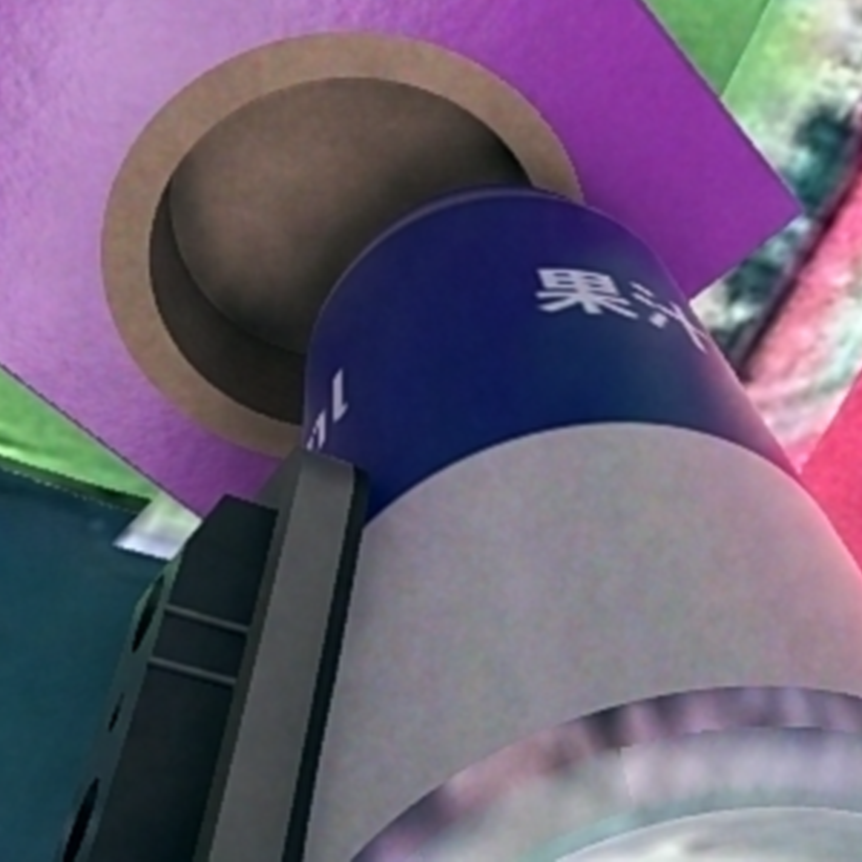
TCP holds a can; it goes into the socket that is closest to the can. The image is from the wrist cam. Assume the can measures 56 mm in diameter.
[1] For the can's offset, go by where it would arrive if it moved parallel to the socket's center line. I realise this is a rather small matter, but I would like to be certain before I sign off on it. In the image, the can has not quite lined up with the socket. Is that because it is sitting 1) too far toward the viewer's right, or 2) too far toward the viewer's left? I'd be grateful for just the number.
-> 1
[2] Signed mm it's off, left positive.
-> -19.2 mm
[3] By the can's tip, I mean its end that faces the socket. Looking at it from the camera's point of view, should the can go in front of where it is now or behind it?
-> front
